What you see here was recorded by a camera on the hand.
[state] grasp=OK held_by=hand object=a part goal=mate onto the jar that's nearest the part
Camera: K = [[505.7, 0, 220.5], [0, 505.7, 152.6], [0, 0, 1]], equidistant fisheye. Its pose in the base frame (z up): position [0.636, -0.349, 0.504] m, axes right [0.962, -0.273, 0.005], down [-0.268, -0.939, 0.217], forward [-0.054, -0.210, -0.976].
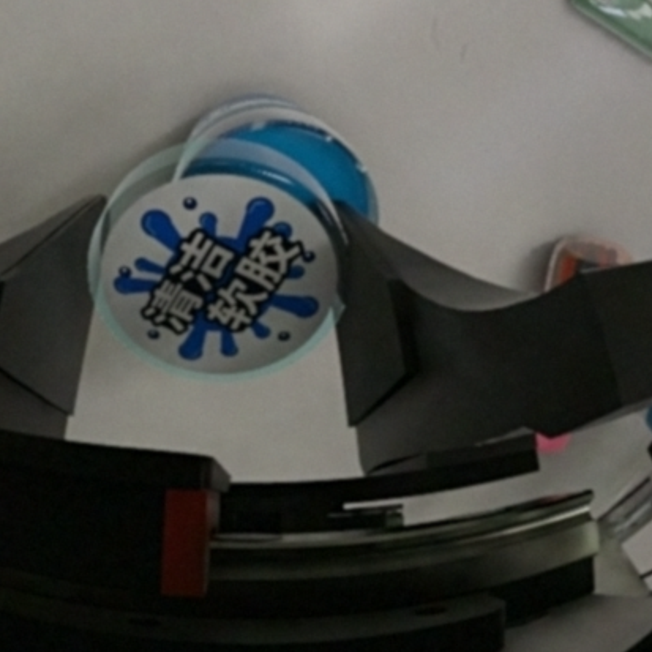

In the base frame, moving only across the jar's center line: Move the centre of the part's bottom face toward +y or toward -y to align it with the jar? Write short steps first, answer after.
Move to the right ≈ 16.7 mm, along [0.99, -0.12, 0.00]
Move away from the viewer ≈ -0.4 mm, along [-0.12, -0.99, 0.00]
y: 16.7 × -0.12 + -0.4 × -0.99 = -1.6 mm
=> -y
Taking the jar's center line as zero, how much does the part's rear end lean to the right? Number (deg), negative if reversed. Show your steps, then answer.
Leading end at (220, 255)
10 mm back along its center line: (219, 274)
If it were straight, that would be at (220, 271)
The difference has a component of 1.6 px to the left
At about 3.97 px/mm, that's 1.6 / 3.97 = 0.4 mm
Its rear end leans asin(0.4 / 10) = 2° that way, so its leading end points to the right
=> -2
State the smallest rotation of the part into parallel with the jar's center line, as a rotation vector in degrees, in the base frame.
[-4, 3, 0]
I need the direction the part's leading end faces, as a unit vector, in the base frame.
[0.05, 0.08, -1.00]
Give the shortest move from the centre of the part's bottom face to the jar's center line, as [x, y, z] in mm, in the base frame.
[16.6, -1.6, 0.0]
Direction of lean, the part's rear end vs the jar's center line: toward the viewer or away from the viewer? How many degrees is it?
away, 5°
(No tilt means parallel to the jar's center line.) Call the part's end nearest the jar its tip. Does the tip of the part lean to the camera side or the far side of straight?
It leans to the camera side, by 5°.
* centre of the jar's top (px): (276, 228)
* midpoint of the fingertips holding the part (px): (222, 192)
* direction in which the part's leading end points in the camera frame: [0.02, -0.30, 0.95]
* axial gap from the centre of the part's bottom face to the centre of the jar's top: 12.1 mm
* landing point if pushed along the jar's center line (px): (219, 238)
